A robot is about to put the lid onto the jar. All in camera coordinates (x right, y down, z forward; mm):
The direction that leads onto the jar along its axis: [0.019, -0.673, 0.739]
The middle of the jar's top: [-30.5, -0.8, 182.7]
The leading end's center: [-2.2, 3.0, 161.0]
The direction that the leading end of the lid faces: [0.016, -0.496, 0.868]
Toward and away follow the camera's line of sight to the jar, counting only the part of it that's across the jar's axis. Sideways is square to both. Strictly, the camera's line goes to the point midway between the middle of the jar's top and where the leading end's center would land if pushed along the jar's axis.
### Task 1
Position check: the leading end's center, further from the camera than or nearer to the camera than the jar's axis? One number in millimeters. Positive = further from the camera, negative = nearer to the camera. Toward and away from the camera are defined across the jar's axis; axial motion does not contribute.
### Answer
-16.2

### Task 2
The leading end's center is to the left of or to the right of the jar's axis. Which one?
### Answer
Right

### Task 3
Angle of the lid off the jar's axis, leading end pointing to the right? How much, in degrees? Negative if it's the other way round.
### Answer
+1.8

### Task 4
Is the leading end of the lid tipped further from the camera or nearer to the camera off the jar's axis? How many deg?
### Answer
12.4° further
